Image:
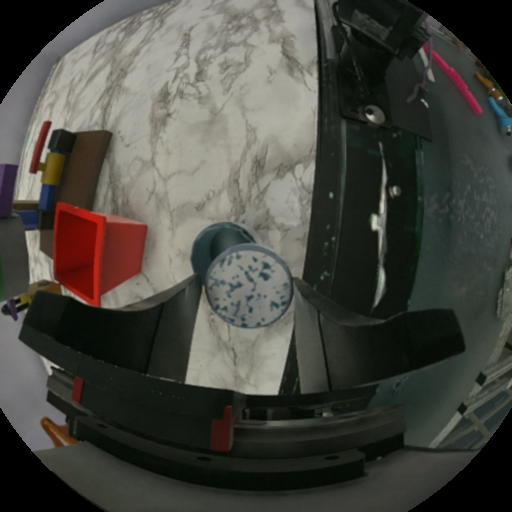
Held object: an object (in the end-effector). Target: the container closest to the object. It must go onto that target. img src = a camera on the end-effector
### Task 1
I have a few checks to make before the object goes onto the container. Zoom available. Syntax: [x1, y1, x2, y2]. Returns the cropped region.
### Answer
[170, 190, 370, 390]
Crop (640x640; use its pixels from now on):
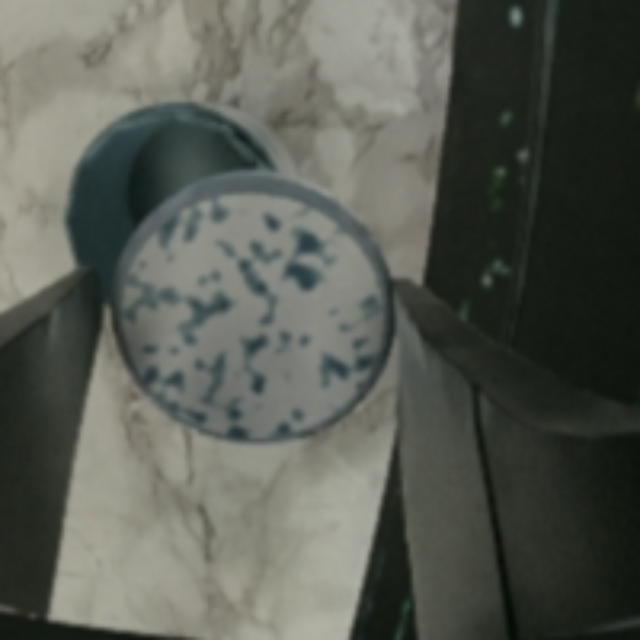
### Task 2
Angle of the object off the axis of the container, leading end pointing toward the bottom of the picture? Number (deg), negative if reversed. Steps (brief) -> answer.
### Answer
Leading end at (254, 307)
10 mm back along its center line: (251, 322)
If it were straight, that would be at (249, 321)
The difference has a component of 1.5 px toward the bottom of the picture
At about 4.28 px/mm, that's 1.5 / 4.28 = 0.4 mm
Its tail end leans asin(0.4 / 10) = 2° that way, so its leading end points toward the top of the picture
Final answer: -2
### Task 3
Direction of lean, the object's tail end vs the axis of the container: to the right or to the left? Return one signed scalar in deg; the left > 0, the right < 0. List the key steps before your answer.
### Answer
Leading end at (254, 307)
10 mm back along its center line: (251, 322)
If it were straight, that would be at (249, 321)
The difference has a component of 2.6 px to the right
At about 4.49 px/mm, that's 2.6 / 4.49 = 0.6 mm
Its tail end leans asin(0.6 / 10) = 3° that way, so its leading end points to the left
Final answer: -3
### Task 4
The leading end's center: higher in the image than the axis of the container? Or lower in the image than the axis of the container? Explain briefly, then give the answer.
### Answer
Leading end at (254, 307), container at (166, 225)
Gap along the axis ≈ 15.0 mm
Pushed straight on, it lands at (261, 290)
Its miss has a component of 63.5 px toward the bottom of the picture
Scale that way ≈ 3.79 px/mm
Offset = 63.5 / 3.79 = 16.8 mm
Final answer: Lower
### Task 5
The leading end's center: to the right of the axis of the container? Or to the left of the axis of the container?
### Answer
Right
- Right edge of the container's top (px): (280, 227)
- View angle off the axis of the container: 17 degrees
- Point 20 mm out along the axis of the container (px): (145, 240)
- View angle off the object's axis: 19 degrees
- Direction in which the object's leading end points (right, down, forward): [0.03, -0.19, 0.98]
